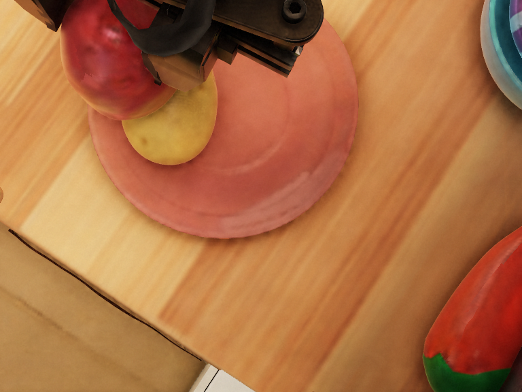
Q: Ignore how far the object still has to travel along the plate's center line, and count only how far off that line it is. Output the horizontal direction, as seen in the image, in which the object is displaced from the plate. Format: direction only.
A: left

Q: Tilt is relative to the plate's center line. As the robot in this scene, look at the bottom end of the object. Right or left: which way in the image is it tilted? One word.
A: right

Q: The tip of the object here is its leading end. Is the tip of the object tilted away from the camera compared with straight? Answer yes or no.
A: yes

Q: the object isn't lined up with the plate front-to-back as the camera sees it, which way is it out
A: back, away from the camera

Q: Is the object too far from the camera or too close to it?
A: Too far from the camera, by 12.0 mm.

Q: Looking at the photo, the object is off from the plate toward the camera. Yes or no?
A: No
